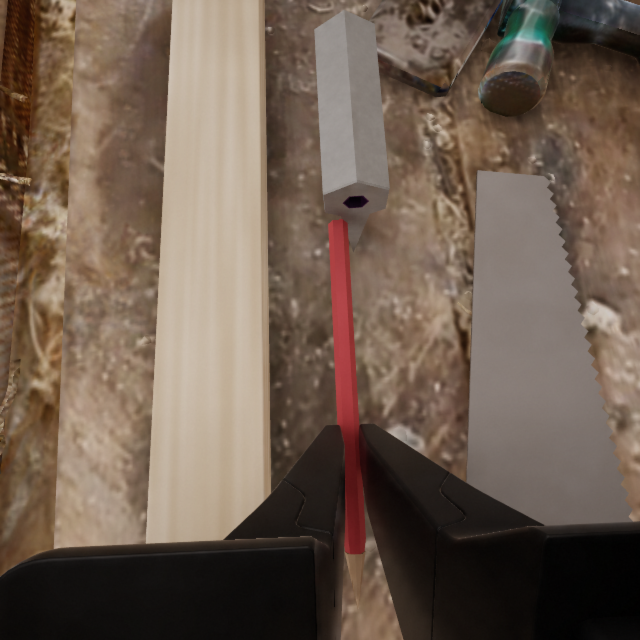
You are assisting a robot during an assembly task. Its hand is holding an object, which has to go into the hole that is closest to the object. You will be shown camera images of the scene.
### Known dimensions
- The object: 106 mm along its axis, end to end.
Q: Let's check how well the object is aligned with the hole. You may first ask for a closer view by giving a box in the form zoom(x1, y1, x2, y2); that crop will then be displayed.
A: zoom(240, 190, 390, 340)
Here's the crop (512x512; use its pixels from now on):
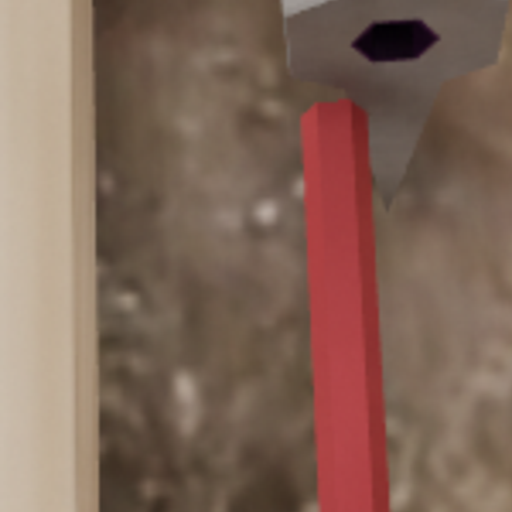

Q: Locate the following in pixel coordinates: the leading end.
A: (334, 114)

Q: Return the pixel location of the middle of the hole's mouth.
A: (395, 41)

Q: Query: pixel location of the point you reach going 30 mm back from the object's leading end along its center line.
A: (350, 434)

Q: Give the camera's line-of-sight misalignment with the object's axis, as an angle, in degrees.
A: 63 deg

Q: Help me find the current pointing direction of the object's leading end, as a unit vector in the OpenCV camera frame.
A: [-0.04, -0.97, 0.23]

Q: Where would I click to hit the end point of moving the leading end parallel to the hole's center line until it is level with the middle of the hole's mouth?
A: (332, 88)

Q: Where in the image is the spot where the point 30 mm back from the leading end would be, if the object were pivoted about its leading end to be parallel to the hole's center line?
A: (353, 435)

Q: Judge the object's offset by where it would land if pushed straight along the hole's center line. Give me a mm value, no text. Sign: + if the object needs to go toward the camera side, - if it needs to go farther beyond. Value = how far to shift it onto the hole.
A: 7.6

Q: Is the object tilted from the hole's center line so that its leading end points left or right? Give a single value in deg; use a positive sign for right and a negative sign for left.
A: 0

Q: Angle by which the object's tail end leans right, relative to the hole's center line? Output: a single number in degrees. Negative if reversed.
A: 0
